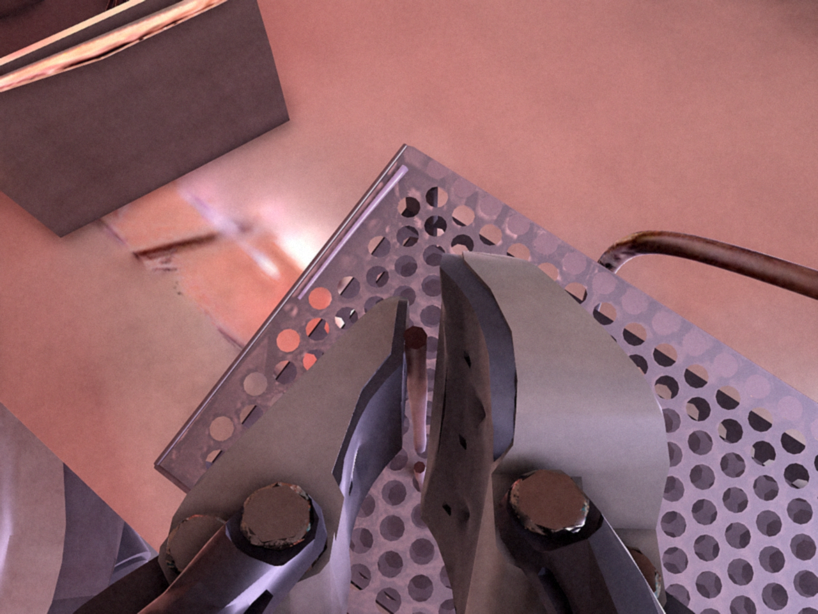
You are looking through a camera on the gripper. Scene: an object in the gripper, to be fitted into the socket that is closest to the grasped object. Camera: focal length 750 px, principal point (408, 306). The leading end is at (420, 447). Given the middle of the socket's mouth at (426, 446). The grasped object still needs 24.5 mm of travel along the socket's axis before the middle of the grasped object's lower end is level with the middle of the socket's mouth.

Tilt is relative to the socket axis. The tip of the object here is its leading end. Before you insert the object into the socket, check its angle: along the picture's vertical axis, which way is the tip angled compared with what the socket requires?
Down
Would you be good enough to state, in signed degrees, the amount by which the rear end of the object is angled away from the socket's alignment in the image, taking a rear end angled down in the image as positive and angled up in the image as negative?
-3°
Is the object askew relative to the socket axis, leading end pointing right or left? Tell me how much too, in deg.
Left, 1 deg
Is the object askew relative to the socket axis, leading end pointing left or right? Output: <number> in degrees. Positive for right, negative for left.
-1
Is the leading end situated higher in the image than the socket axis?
No
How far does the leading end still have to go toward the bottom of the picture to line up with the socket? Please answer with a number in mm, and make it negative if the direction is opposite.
-2.4
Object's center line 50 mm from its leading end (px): (418, 418)
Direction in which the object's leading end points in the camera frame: [0.02, 0.31, 0.95]
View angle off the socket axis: 5 deg
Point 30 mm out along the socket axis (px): (425, 437)
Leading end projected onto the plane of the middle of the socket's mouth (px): (421, 453)
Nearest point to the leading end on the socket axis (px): (425, 439)
